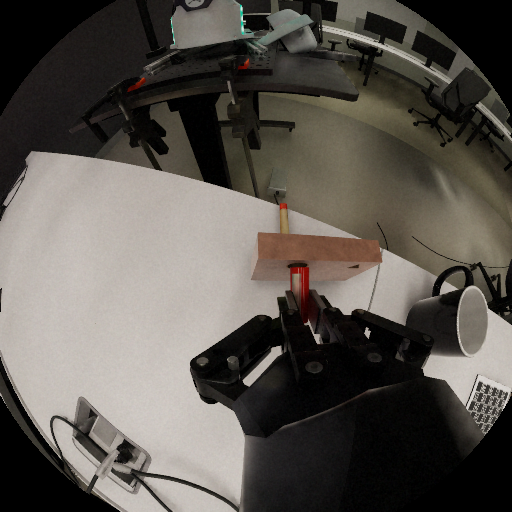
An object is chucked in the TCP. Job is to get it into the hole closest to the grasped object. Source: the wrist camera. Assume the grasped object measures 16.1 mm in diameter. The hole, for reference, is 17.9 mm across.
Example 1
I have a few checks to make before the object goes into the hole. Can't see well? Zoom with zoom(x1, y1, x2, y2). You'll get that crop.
zoom(250, 250, 350, 350)
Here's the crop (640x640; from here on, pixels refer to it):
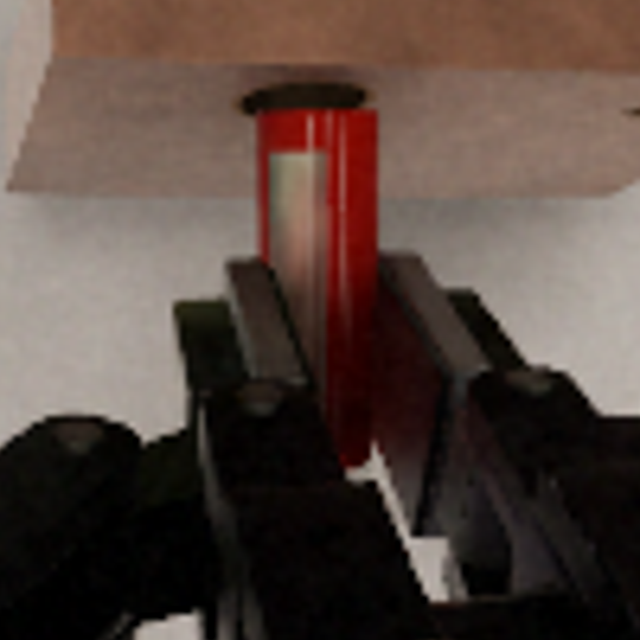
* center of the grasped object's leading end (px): (316, 111)
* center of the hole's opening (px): (303, 102)
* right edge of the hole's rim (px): (368, 97)
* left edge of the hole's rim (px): (238, 106)
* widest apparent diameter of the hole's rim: 129 px
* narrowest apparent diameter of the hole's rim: 37 px
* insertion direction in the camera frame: [0.00, -0.94, 0.34]
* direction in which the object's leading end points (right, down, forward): [-0.01, -1.00, 0.08]
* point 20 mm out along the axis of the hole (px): (311, 244)
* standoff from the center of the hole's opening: 4.3 mm
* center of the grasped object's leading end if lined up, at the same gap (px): (305, 132)
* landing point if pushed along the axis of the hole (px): (314, 79)

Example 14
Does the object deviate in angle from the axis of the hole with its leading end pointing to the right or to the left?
right

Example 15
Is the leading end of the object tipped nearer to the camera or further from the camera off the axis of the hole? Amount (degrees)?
nearer, 15°

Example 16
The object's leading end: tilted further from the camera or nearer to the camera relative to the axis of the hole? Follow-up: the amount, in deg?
nearer, 15°

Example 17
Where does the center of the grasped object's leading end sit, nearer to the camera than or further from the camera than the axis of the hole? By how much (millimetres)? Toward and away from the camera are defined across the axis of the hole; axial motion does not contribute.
Can't tell exactly from this view: probably between 21.0 mm nearer and 7.0 mm nearer. A closer look or another angle would help.
